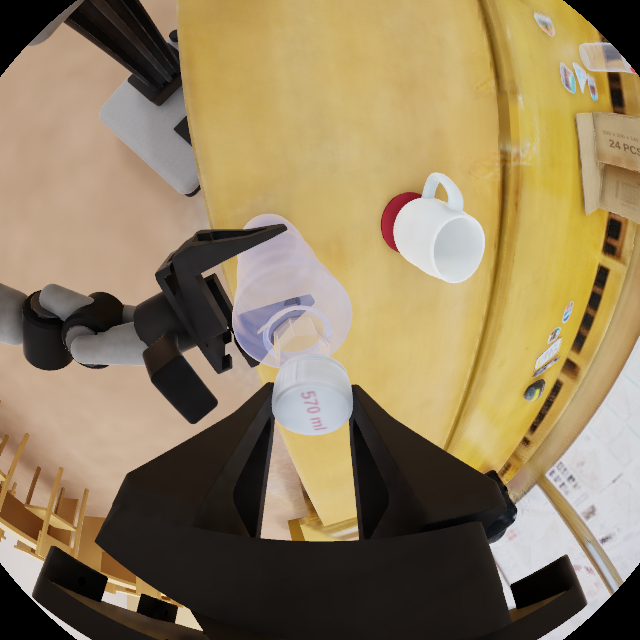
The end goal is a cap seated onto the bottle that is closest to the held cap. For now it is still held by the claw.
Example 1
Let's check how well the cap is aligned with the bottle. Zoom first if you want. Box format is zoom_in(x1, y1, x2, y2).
zoom_in(240, 300, 370, 430)
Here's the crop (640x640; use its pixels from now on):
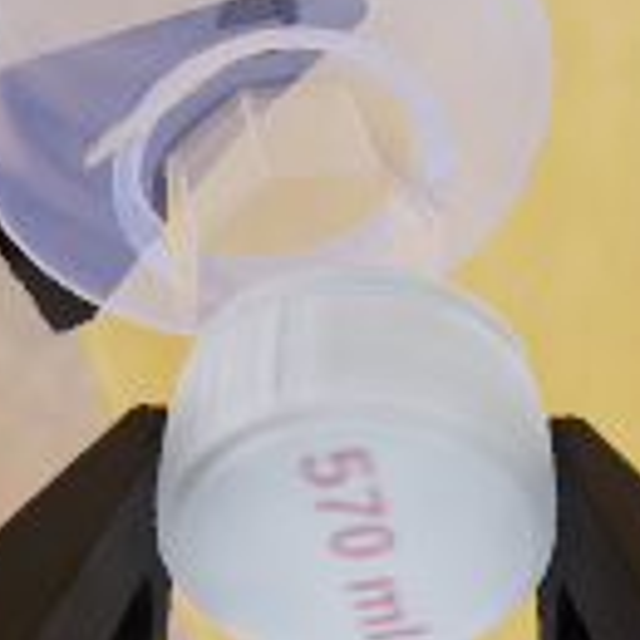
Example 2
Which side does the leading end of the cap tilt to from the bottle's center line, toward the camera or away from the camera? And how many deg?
5° away
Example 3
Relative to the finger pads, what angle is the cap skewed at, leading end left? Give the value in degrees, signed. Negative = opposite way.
0
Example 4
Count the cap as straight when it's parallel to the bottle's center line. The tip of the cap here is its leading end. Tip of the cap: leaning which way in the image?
Right
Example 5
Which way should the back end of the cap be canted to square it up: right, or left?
It should be canted right.
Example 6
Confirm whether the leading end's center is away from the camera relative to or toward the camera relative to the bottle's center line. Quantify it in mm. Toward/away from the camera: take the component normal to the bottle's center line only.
3.1 mm away
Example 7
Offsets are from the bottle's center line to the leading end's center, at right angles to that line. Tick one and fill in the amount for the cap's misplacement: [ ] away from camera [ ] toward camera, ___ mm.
Away from camera, 3.1 mm
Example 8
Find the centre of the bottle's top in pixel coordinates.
(315, 274)
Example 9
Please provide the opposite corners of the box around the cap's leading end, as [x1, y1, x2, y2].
[181, 258, 534, 523]
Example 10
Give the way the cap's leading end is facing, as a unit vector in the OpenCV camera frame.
[-0.01, -0.48, 0.88]
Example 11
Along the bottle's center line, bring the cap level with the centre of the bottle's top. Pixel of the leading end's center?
(322, 298)
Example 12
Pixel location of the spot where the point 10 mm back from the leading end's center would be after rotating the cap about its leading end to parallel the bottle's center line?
(383, 479)
